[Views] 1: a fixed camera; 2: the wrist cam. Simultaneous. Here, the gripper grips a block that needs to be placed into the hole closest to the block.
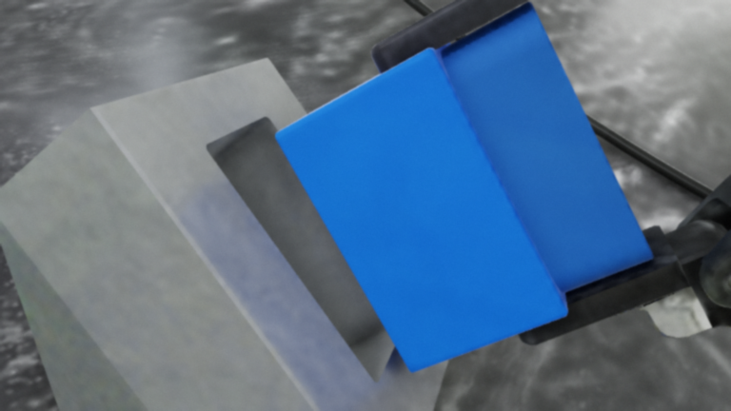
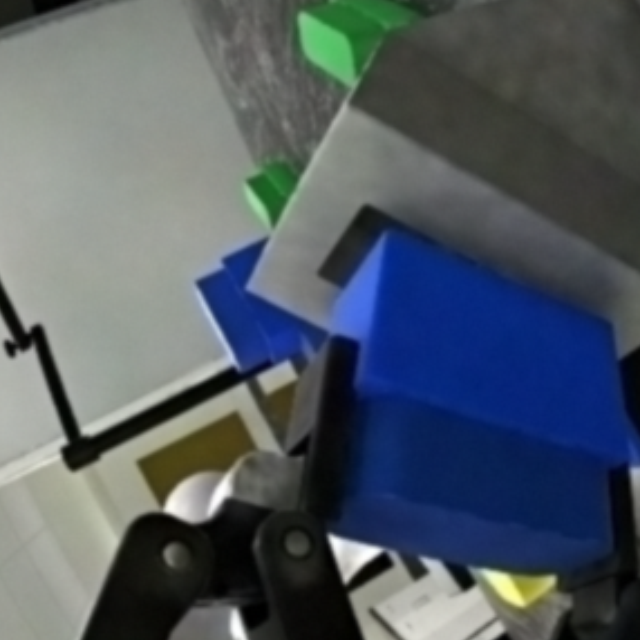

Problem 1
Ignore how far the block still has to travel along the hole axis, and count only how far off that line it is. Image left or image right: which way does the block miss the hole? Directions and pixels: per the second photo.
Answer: Image right
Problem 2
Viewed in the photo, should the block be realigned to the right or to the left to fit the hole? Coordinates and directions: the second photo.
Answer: Left
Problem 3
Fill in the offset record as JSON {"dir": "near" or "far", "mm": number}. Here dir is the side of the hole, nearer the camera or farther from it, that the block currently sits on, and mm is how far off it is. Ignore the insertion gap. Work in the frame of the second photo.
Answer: {"dir": "near", "mm": 4}
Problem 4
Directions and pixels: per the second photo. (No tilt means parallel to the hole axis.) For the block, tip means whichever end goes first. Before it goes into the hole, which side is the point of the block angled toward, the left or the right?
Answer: It's angled toward the left.
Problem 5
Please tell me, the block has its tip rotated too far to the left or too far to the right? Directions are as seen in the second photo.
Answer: Too far to the left.
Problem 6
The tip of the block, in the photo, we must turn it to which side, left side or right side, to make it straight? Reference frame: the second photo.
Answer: right
